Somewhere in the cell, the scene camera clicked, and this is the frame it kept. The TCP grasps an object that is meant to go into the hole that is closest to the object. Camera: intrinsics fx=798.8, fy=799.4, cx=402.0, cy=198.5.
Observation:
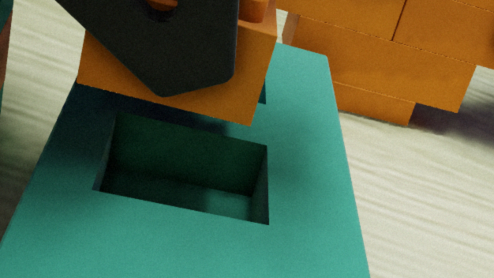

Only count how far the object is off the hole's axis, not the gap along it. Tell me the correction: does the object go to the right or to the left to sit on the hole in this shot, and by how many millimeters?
To the right, 7.2 millimeters
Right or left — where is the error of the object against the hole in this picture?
Left
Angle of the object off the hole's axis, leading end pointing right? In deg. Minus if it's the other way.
-1
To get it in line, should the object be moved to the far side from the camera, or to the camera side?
To the camera side, 8.3 mm.
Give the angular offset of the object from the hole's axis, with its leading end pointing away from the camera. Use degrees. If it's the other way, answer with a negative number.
0
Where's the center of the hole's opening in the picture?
(189, 165)
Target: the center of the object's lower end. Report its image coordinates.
(173, 71)
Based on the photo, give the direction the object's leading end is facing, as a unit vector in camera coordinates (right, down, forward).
[-0.35, 0.81, 0.46]
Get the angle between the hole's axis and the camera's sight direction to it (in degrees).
60°
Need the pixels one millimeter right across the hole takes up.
5.0
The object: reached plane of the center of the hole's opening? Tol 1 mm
No
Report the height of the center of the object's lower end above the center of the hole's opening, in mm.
15.8 mm
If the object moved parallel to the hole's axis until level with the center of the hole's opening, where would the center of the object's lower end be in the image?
(158, 138)
